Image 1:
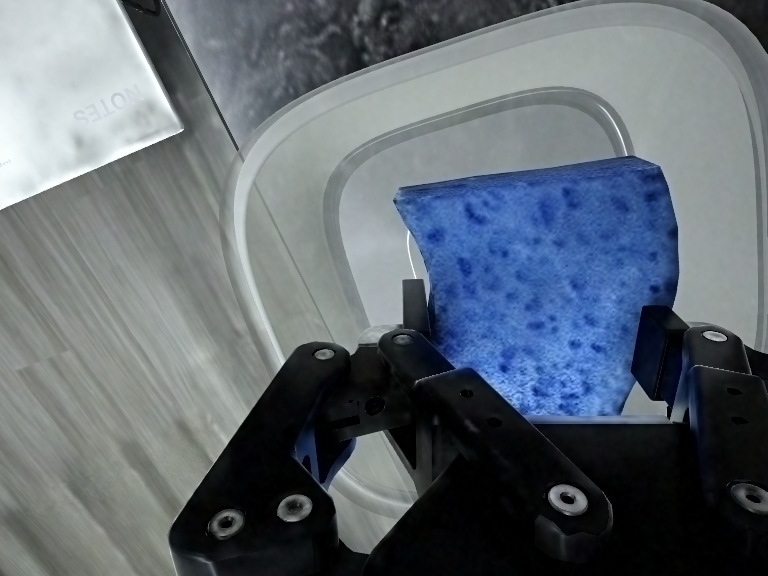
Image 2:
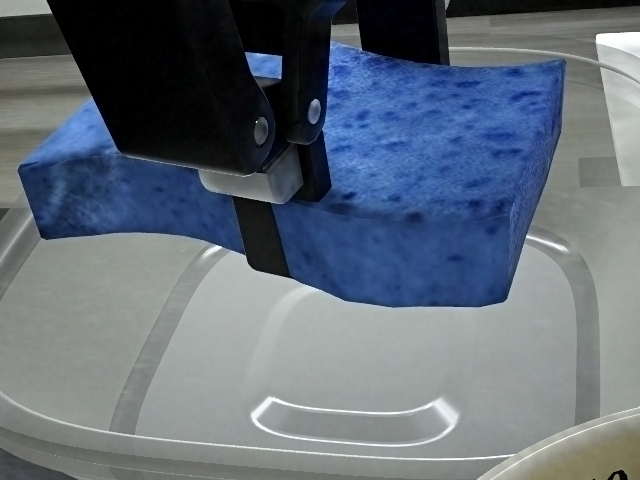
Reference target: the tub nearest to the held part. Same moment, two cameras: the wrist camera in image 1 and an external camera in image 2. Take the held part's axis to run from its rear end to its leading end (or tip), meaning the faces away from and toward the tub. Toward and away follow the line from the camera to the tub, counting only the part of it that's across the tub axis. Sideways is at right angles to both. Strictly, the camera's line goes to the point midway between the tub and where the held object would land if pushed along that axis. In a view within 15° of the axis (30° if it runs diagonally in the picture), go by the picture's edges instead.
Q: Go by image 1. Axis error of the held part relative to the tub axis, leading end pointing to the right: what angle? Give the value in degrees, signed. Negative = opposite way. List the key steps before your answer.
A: Leading end at (516, 339)
20 mm back along its center line: (527, 372)
If it were straight, that would be at (528, 371)
The difference has a component of 0.6 px to the left
At about 3.35 px/mm, that's 0.6 / 3.35 = 0.2 mm
Its rear end leans asin(0.2 / 20) = 1° that way, so its leading end points to the right
=> 1
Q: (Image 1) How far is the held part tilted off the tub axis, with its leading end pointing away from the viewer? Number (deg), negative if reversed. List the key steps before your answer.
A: If it were straight, the held part would be seen about 31° from end-on
It's seen about 31° from end-on
Its rear end leans 31 - 31 = 0°
=> 0
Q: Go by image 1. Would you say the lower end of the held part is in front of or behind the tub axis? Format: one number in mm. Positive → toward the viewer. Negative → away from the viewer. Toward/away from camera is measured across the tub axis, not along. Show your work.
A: Image 1: leading end at (516, 339), tub at (507, 314)
Image 2: leading end at (308, 188), tub at (342, 200)
Let g be the gap along the axis, d the offset away from image 1's camera, and s the offset to the right in image 1
s ≈ -0.1 mm
In image 1 it looks 9.1 mm out along the axis: 0.47 g + 0.89 d = 9.1
In image 2 it looks 4.2 mm out along the axis: 0.82 g + 0.09 d - 0.56 s = 4.2
Solving: g = 4.2 mm, d = 8.0 mm
=> -8.0
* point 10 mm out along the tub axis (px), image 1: (512, 327)
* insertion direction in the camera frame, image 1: [0.06, -0.39, 0.92]
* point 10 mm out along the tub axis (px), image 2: (337, 167)
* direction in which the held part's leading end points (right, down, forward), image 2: [0.13, 0.80, 0.59]
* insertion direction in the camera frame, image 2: [0.12, 0.79, 0.60]
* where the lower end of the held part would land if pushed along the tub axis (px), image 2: (310, 201)
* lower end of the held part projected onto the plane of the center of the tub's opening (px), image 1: (514, 333)
